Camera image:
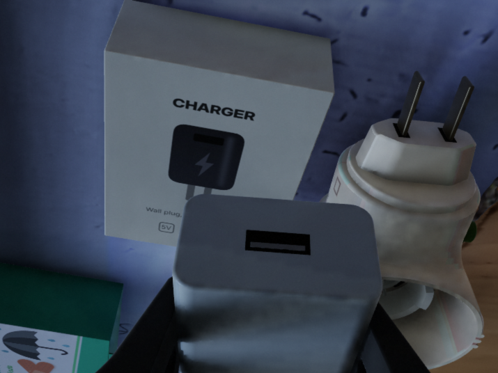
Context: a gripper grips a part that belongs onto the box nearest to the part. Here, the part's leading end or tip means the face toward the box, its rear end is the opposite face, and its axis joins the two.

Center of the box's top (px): (201, 175)
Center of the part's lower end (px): (269, 266)
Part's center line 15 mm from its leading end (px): (267, 320)
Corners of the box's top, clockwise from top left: (102, 48), (336, 92), (269, 262), (103, 236)
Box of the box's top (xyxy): [102, 48, 336, 262]
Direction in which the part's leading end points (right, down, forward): [0.07, -0.71, 0.70]
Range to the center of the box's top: 15.9 cm
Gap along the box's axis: 32.3 mm
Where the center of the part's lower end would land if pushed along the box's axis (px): (272, 171)
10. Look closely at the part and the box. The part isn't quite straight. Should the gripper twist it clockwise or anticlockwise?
clockwise
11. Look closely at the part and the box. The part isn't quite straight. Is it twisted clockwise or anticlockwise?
anticlockwise
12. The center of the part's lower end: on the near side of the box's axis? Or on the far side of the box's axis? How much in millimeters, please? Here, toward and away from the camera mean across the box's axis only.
Near side, 4.3 mm
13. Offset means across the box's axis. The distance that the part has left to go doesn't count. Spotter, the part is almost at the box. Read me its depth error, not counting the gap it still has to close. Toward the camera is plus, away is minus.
+4.3 mm
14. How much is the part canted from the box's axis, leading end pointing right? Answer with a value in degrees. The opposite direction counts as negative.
0
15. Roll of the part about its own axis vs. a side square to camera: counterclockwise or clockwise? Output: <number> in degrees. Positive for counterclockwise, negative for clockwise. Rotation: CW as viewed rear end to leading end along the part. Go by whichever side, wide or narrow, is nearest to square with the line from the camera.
-4
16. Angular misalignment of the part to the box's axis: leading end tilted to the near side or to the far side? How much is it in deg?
Far side, 3 degrees
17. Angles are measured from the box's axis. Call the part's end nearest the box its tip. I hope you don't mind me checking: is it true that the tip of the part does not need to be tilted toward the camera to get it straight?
No
